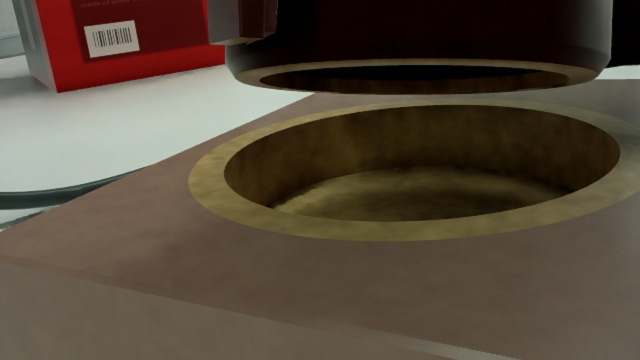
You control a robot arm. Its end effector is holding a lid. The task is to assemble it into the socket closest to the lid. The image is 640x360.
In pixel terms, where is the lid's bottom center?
[409, 82]
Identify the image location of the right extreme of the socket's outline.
[611, 135]
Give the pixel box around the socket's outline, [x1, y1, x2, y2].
[225, 104, 618, 221]
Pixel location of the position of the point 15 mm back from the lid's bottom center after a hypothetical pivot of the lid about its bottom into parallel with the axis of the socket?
[405, 12]
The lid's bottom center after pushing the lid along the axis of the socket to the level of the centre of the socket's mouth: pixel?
[413, 148]
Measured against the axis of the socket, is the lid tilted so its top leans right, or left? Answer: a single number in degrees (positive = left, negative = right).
-4
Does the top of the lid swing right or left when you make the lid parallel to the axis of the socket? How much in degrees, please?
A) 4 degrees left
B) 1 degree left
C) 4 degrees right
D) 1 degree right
A
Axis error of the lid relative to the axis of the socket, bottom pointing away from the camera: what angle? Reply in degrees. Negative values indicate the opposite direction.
-16
